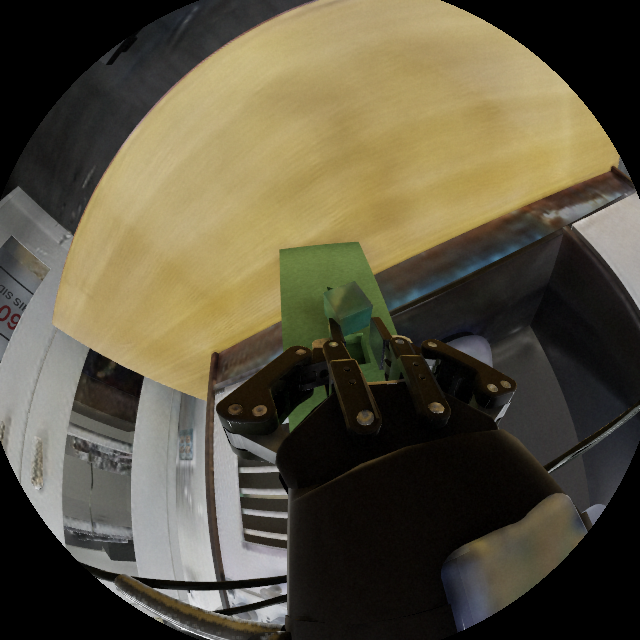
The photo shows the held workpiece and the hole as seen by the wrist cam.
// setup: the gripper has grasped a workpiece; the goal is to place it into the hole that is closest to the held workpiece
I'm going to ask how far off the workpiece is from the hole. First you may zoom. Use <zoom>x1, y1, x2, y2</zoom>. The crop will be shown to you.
<zoom>300, 280, 410, 390</zoom>
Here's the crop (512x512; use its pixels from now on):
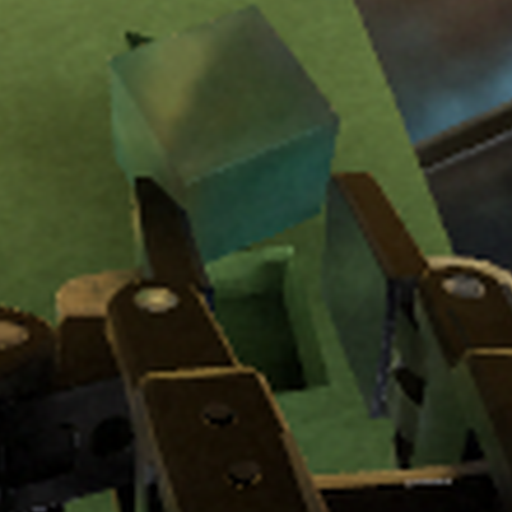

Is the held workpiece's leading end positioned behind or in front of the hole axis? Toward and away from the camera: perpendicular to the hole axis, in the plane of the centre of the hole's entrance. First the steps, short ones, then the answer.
Leading end at (216, 185), hole at (230, 324)
Gap along the axis ≈ 16.4 mm
Pushed straight in, it lands at (210, 241)
Its miss has a component of 80.1 px away from the viewer
Scale that way ≈ 4.97 px/mm
Offset = 80.1 / 4.97 = 16.1 mm
Final answer: Behind

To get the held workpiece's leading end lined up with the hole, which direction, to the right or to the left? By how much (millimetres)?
5.3 mm right

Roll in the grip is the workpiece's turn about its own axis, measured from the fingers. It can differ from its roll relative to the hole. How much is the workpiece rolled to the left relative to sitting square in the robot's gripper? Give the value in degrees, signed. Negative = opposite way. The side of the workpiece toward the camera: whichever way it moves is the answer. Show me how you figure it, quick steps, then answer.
Across its leading end, its midline runs from (147, 214) to (283, 156)
Square in the fingers, that would run from (139, 189) to (293, 180)
So it's rolled about 22° to the right
Final answer: -22

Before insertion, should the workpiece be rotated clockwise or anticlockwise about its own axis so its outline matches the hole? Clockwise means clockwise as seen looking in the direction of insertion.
Clockwise

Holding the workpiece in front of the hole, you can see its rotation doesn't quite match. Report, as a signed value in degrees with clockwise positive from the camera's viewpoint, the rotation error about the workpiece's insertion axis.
-16 degrees
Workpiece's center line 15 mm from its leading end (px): (220, 129)
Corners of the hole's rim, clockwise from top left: (135, 266), (291, 245), (330, 385), (162, 411)
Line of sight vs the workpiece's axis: 34 degrees
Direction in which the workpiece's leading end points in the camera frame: [0.06, 0.56, 0.83]
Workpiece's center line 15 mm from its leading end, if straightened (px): (223, 126)
